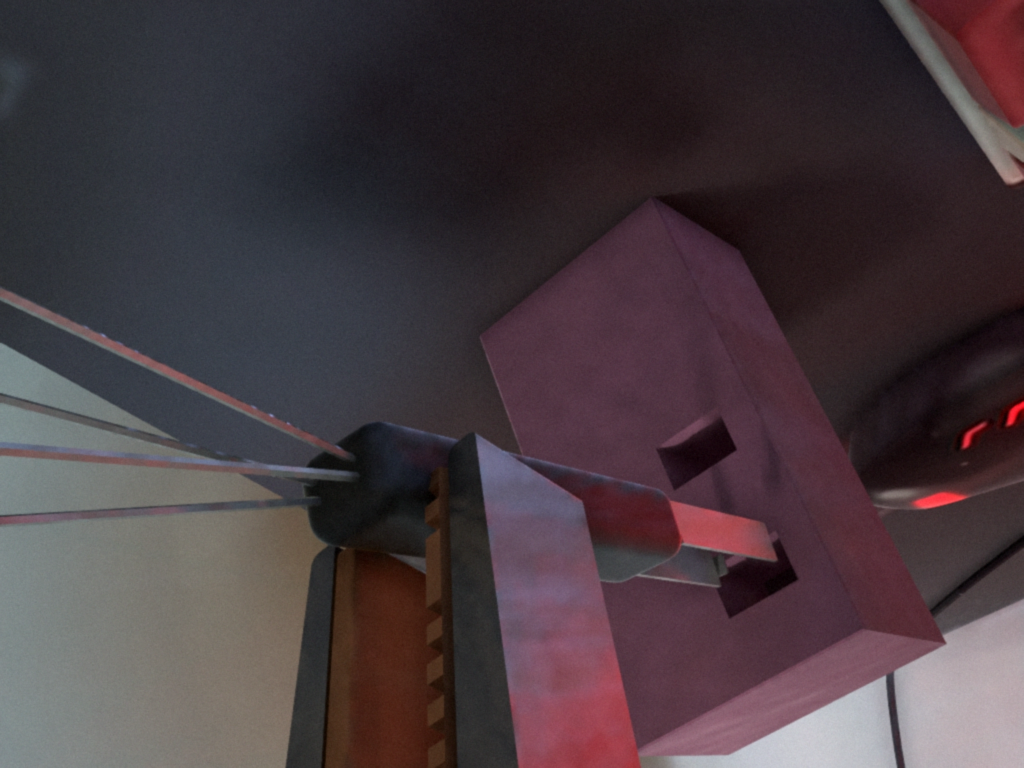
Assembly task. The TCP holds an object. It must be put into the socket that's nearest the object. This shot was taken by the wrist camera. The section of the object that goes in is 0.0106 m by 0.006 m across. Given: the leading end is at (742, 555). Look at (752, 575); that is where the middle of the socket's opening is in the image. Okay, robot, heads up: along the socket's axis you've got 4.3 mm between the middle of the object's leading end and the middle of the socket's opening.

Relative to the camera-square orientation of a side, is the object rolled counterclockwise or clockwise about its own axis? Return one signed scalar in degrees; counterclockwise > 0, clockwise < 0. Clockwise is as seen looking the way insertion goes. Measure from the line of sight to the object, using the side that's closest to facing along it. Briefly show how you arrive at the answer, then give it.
Across its leading end, its midline runs from (736, 537) to (749, 574)
Square to the camera, that would run from (745, 535) to (739, 575)
So it's rolled about 32° counterclockwise
So: 32
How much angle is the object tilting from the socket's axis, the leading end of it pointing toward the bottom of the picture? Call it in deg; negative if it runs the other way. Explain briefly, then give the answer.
Leading end at (742, 555)
50 mm back along its center line: (535, 517)
If it were straight, that would be at (533, 505)
The difference has a component of 11.7 px toward the bottom of the picture
At about 8.51 px/mm, that's 11.7 / 8.51 = 1.4 mm
Its back end leans asin(1.4 / 50) = 2° that way, so its leading end points toward the top of the picture
So: -2
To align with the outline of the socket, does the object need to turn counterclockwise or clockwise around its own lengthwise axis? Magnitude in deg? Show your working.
Across its leading end, its midline runs from (736, 537) to (749, 574)
Matched to the socket, that would run from (734, 537) to (750, 573)
So it's rolled about 6° clockwise
So: Counterclockwise, 6°
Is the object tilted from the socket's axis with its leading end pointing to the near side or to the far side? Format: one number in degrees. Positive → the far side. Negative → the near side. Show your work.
If it were straight, the object would be seen about 30° from end-on
It's seen about 29° from end-on
Its back end leans 30 - 29 = 1° to the near side, so its leading end points to the far side
So: 1
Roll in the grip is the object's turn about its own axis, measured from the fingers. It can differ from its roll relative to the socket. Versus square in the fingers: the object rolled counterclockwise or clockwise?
Clockwise
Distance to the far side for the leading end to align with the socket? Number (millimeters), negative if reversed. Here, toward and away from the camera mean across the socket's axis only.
0.2
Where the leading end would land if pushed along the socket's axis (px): (756, 558)
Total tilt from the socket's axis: 2°
